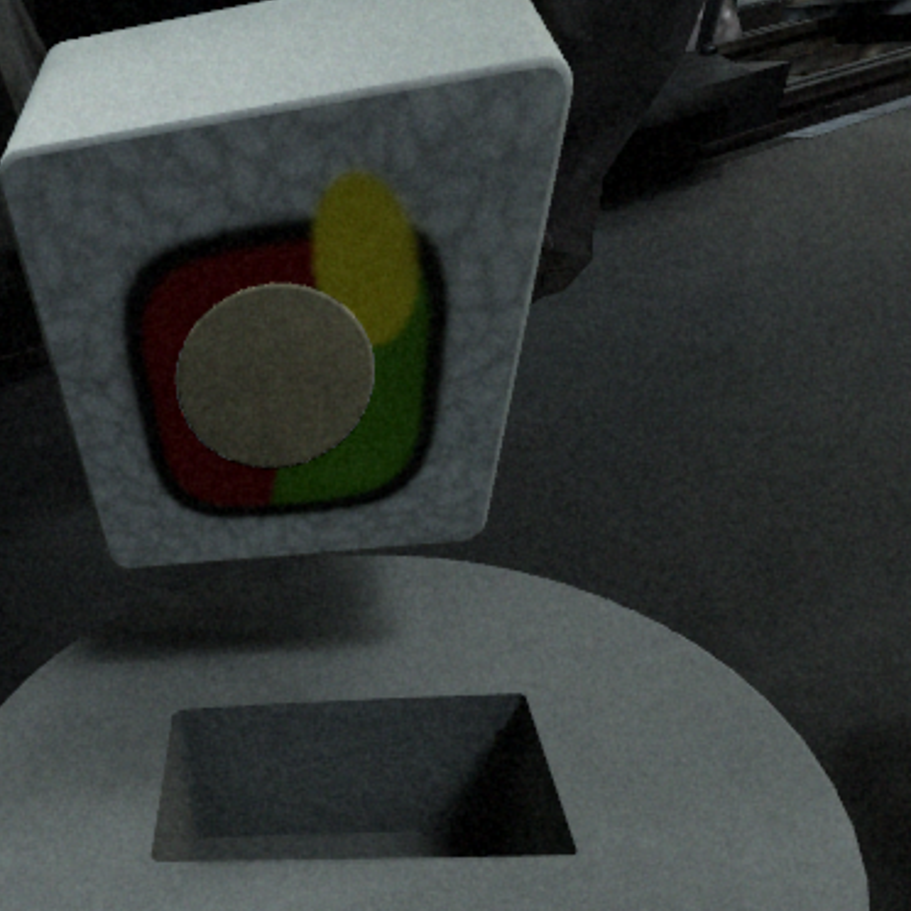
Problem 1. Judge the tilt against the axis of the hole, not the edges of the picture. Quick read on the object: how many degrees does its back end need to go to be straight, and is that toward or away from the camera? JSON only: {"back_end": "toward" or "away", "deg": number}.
{"back_end": "away", "deg": 12.2}

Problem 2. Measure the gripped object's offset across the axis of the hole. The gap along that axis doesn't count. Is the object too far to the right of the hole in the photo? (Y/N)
N

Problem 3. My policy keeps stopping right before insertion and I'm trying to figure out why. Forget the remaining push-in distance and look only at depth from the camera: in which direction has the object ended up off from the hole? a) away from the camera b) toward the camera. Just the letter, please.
a

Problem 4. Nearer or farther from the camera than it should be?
farther

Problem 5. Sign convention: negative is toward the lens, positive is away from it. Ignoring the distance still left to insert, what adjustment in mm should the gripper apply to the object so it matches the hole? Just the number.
-23.7
